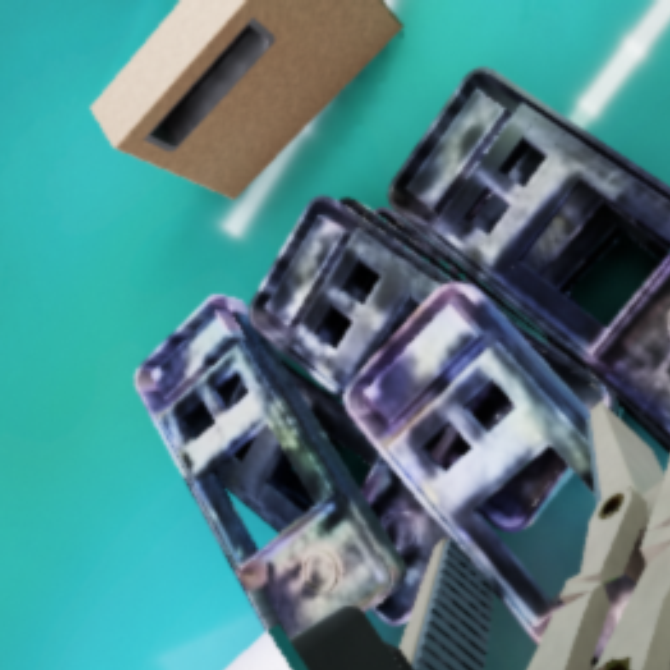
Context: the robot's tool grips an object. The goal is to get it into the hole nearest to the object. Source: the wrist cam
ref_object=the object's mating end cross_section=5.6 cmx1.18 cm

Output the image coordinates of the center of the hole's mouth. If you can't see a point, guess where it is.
(210, 89)

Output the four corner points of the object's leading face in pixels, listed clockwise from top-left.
(445, 279), (460, 280), (359, 386), (340, 391)

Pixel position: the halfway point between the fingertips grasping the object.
(538, 495)

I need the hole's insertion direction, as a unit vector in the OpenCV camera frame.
[-0.56, -0.79, 0.26]

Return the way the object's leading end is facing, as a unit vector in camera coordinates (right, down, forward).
[-0.65, -0.74, 0.17]

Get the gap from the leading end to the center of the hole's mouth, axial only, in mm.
132.8 mm

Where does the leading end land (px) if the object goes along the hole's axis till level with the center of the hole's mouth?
(205, 52)

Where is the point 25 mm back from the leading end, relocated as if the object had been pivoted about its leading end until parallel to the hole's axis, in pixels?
(443, 401)

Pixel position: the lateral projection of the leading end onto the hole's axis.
(392, 360)

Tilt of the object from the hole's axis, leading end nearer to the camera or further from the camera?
nearer

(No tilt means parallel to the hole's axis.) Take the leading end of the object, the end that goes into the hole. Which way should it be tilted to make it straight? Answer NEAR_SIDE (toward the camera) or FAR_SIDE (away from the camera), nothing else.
FAR_SIDE

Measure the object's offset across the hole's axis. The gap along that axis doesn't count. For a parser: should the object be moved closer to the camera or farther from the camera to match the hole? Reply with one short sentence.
It should be moved farther from the camera.

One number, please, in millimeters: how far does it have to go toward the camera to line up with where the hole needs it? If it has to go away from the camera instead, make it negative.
-15.2 mm

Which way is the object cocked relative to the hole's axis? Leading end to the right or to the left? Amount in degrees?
left, 6°

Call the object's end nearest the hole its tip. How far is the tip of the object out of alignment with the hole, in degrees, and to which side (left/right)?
6 degrees, left

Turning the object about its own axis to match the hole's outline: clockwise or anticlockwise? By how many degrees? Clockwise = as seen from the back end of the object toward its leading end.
clockwise, 6°
